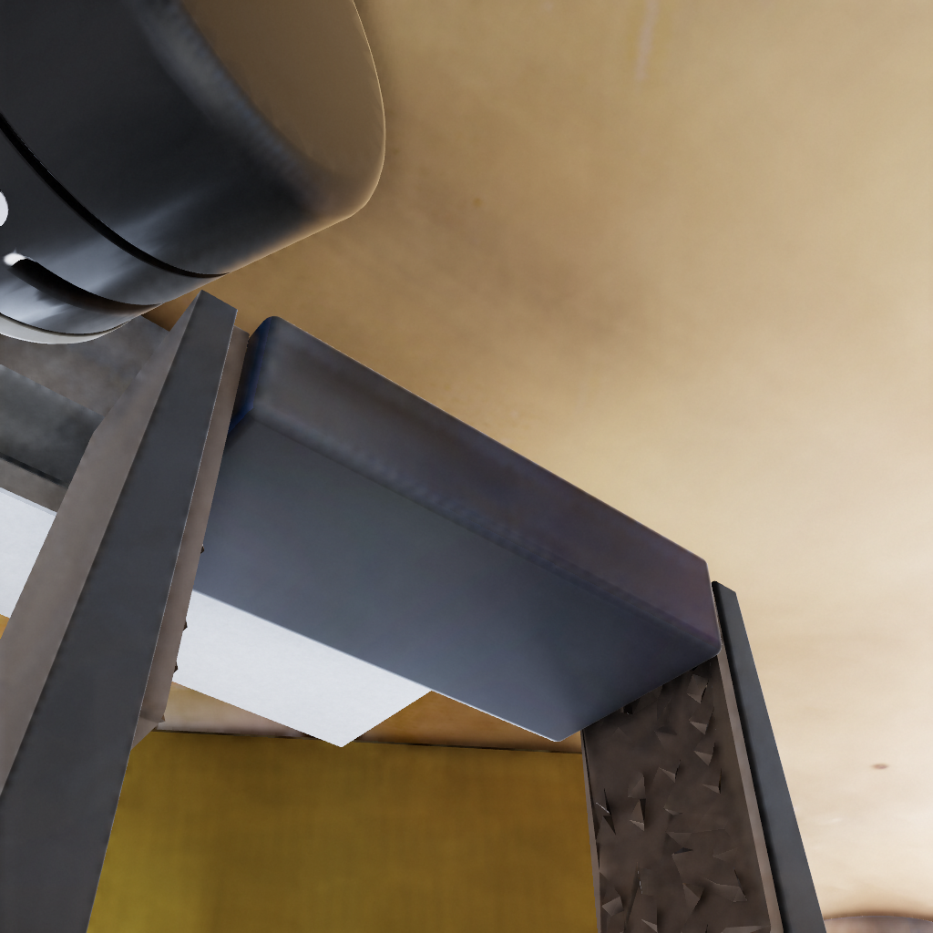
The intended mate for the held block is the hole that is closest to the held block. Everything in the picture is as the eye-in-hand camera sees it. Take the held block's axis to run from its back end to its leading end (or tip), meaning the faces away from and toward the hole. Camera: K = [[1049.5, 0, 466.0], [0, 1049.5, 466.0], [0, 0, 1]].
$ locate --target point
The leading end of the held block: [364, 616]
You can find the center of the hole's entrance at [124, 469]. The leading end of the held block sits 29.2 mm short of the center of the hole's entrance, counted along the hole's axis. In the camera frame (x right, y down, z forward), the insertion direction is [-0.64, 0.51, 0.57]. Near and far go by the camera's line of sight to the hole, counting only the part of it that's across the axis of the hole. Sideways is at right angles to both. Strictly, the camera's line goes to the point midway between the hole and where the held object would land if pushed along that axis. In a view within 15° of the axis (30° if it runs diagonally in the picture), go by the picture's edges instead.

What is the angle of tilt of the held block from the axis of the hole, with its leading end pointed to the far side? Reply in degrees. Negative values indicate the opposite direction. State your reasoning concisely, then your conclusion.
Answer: If it were straight, the held block would be seen about 46° from end-on
It's seen about 45° from end-on
Its back end leans 46 - 45 = 1° to the near side, so its leading end points to the far side
Answer: 1
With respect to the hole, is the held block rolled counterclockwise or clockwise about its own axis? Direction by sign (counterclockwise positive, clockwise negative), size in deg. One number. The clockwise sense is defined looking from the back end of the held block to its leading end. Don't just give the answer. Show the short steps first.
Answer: Across its leading end, its midline runs from [124, 510] to [555, 700]
Matched to the hole, that would run from [124, 509] to [555, 701]
So it's rolled about 0°
Answer: 0
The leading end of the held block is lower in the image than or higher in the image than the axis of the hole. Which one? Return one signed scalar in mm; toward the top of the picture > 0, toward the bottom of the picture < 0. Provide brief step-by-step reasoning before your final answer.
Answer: Leading end at [364, 616], hole at [124, 469]
Gap along the axis ≈ 29.2 mm
Pushed straight in, it lands at [245, 704]
Its miss has a component of 254.2 px toward the bottom of the picture
Scale that way ≈ 6.79 px/mm
Offset = 254.2 / 6.79 = 37.4 mm
Answer: -37.4
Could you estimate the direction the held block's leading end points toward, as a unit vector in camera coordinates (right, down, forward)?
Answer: [-0.62, 0.52, 0.58]
